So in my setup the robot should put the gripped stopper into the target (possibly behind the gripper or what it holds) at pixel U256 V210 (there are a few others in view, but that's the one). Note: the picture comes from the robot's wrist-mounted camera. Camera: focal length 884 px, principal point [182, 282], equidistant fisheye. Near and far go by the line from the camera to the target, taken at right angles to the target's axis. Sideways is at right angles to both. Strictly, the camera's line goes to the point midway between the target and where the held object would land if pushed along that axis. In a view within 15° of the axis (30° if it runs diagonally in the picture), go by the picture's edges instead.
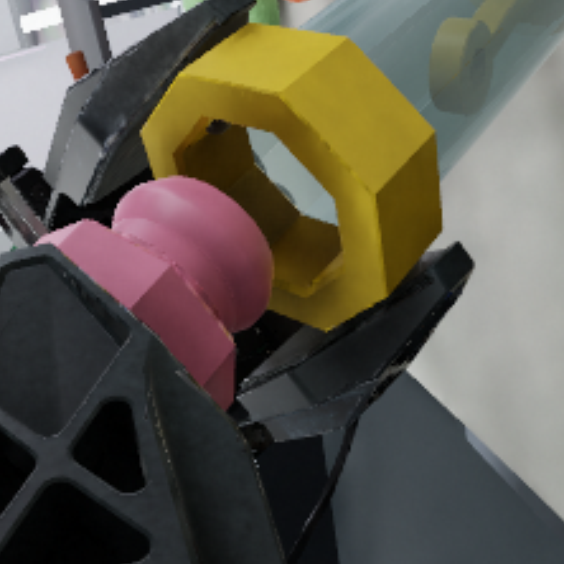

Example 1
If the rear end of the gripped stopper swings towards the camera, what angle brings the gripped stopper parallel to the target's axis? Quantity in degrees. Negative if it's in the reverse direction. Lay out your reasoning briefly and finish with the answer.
If it were straight, the gripped stopper would be seen about 58° from end-on
It's seen about 58° from end-on
Its rear end leans 58 - 58 = 0°
=> 0

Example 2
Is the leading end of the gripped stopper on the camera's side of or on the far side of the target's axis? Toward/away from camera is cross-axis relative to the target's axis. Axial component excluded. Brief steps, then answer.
Leading end at [210, 236], target at [256, 210]
Gap along the axis ≈ 3.8 mm
Pushed straight in, it lands at [230, 218]
Its miss has a component of 25.4 px away from the camera
Scale that way ≈ 4.56 px/mm
Offset = 25.4 / 4.56 = 5.6 mm
=> far side

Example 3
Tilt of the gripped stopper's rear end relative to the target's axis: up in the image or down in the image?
down
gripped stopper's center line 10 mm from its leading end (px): [162, 289]
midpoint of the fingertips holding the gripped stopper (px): [51, 353]
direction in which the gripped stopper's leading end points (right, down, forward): [0.58, -0.65, 0.49]
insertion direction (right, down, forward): [0.65, -0.60, 0.47]
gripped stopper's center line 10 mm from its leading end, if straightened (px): [157, 285]
